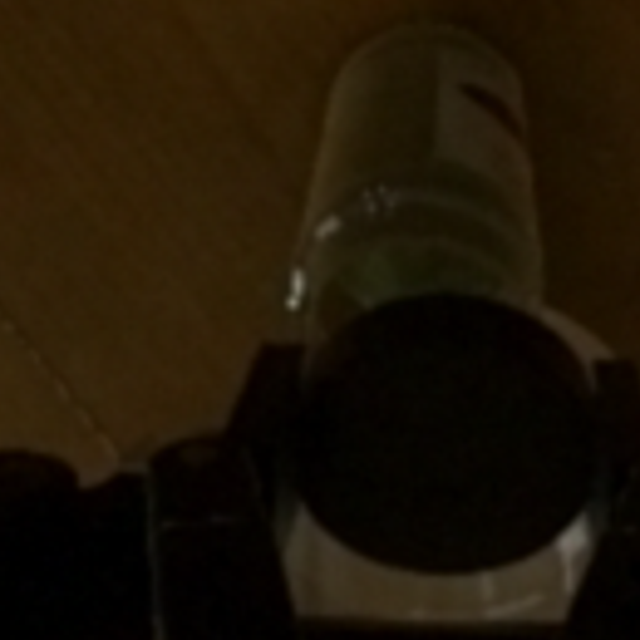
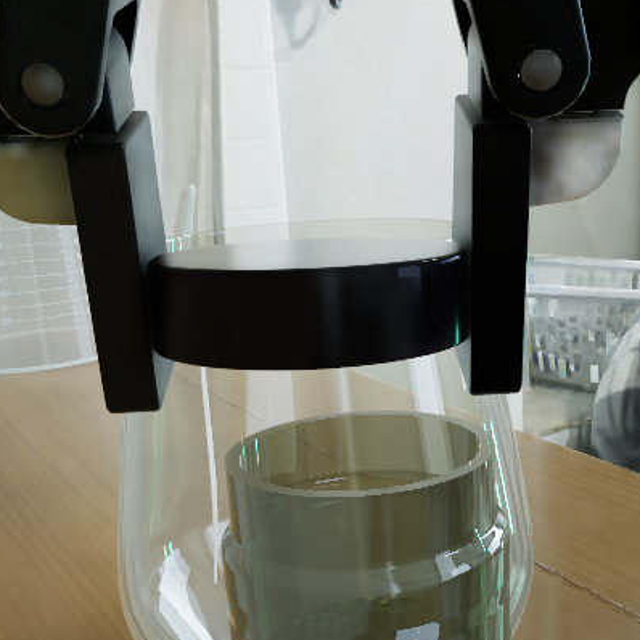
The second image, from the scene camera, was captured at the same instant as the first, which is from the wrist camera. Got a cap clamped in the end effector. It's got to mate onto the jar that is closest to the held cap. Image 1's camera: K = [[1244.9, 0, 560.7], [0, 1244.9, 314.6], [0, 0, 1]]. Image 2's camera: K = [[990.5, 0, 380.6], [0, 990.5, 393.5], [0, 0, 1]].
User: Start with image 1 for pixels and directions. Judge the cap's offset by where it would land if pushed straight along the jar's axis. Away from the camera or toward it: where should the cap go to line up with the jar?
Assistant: Toward it
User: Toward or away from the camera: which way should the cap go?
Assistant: Toward the camera
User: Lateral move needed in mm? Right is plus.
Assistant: -5 mm
